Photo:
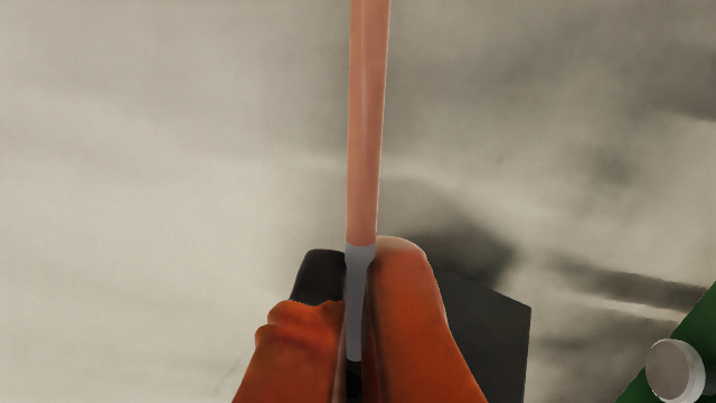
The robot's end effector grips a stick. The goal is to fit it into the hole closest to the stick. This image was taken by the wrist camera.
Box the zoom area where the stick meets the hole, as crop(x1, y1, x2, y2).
crop(270, 223, 450, 403)
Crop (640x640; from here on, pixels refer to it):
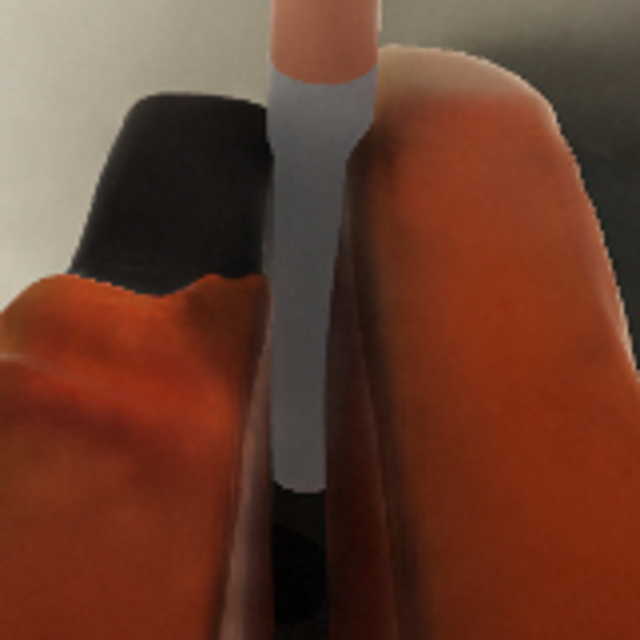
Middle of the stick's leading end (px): [305, 471]
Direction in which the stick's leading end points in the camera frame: [-0.03, 0.86, 0.51]
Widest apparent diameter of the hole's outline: 114 px
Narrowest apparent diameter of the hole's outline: 93 px
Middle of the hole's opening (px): [279, 573]
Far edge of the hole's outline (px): [294, 529]
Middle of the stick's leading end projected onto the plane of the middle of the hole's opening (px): [270, 573]
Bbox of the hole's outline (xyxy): [224, 524, 333, 624]
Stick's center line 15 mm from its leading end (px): [315, 240]
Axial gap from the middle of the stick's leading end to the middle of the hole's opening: 8.0 mm

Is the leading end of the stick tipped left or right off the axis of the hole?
Right

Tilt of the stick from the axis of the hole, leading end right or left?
Right
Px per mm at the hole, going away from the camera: 16.0

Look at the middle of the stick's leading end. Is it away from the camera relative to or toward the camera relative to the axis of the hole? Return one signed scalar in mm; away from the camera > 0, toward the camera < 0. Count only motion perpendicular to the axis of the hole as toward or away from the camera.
-0.2

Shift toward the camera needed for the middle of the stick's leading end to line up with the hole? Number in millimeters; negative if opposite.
-0.2
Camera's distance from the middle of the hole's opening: 9.1 cm
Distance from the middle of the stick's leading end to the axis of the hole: 0.5 mm
